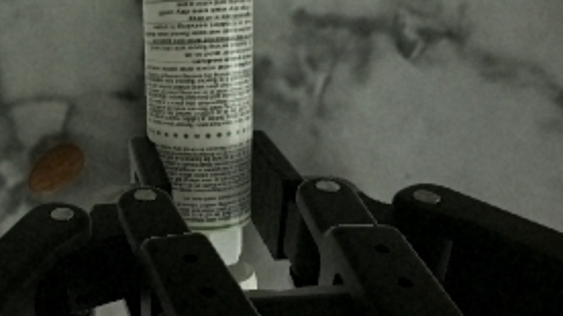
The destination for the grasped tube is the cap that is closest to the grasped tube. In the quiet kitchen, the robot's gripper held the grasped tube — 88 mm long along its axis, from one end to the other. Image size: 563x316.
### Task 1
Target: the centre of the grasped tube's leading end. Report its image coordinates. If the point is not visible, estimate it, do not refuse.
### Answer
[201, 252]
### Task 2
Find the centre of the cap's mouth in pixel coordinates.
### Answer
[204, 272]
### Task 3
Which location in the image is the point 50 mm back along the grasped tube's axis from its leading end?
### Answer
[198, 86]
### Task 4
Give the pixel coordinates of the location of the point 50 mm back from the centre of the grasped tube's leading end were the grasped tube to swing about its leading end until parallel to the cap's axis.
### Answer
[180, 85]
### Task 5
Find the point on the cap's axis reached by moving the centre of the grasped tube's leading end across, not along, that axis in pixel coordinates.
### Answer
[202, 252]
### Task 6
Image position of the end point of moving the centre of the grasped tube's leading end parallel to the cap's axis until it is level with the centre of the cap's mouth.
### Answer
[203, 272]
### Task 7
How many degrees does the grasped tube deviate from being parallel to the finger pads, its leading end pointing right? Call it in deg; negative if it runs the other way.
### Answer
1
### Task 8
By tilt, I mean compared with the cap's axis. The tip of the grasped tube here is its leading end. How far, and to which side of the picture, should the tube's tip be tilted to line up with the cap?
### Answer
6° to the right
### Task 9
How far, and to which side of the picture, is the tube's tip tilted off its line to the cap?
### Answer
6° to the left
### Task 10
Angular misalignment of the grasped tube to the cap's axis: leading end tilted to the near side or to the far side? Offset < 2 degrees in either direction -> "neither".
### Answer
far side
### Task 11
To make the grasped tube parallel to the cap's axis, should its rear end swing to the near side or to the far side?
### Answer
far side
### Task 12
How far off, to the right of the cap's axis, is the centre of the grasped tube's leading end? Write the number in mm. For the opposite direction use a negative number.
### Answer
-0.4
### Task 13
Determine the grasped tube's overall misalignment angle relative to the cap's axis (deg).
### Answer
10 degrees
